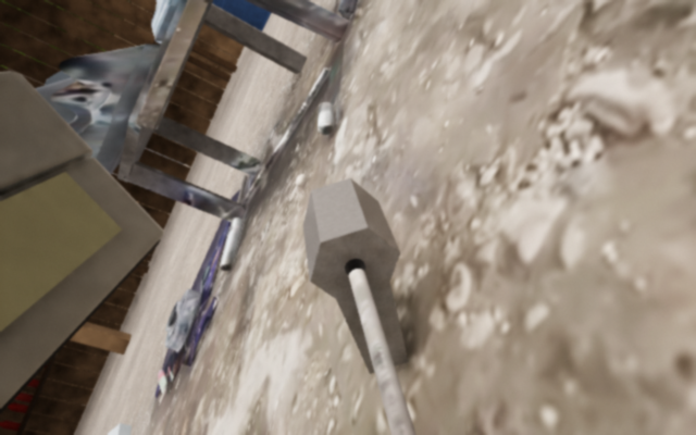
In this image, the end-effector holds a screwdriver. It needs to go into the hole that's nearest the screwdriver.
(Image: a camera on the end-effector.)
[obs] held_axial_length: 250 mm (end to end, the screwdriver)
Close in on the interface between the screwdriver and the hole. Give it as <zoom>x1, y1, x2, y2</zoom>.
<zoom>310, 220, 420, 330</zoom>
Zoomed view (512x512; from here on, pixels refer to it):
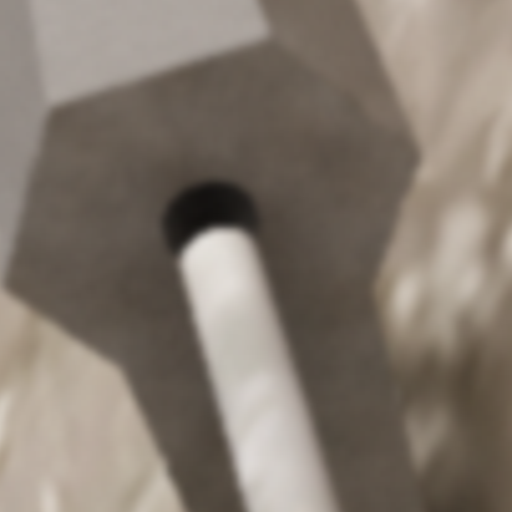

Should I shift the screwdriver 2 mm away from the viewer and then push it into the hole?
Not yet. Tilt the screwdriver's back end 5.9° toward the viewer, pivoting on its leading end. Then make that move, and push it straight in.

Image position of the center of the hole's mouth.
(210, 223)

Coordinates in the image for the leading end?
(219, 258)

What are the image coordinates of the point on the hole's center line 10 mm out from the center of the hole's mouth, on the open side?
(225, 278)

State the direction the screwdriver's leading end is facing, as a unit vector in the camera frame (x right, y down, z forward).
[-0.18, -0.57, 0.80]

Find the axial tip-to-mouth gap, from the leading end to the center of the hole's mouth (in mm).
9 mm

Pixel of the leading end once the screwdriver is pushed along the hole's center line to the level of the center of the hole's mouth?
(206, 211)
